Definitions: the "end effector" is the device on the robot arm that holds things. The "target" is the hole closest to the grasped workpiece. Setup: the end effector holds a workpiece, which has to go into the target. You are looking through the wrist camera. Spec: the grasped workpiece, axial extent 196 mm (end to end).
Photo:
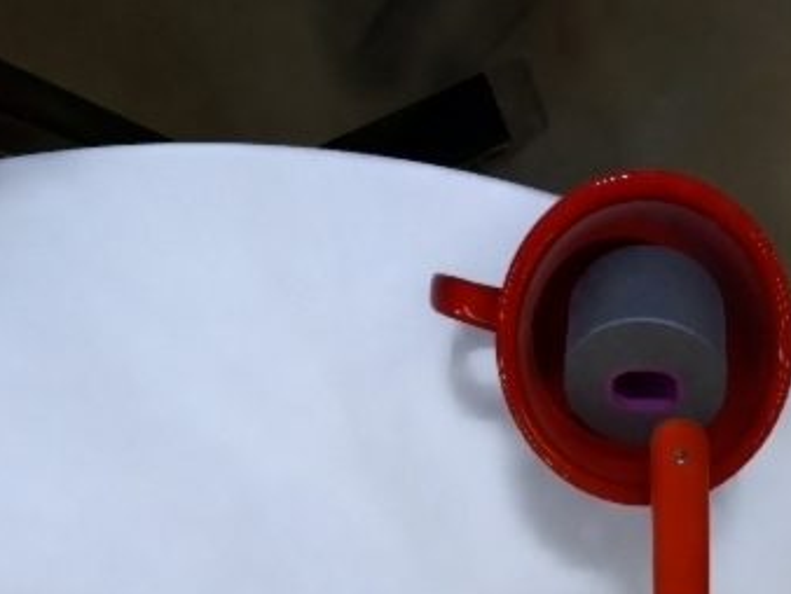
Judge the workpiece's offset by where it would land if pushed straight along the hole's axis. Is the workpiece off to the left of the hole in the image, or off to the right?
It's off to the right.
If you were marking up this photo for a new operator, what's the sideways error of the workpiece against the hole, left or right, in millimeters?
Right, 11.0 mm
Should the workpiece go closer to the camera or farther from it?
Closer
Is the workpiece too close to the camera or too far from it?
Too far
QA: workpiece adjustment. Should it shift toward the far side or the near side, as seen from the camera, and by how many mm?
Near side, 1.6 mm
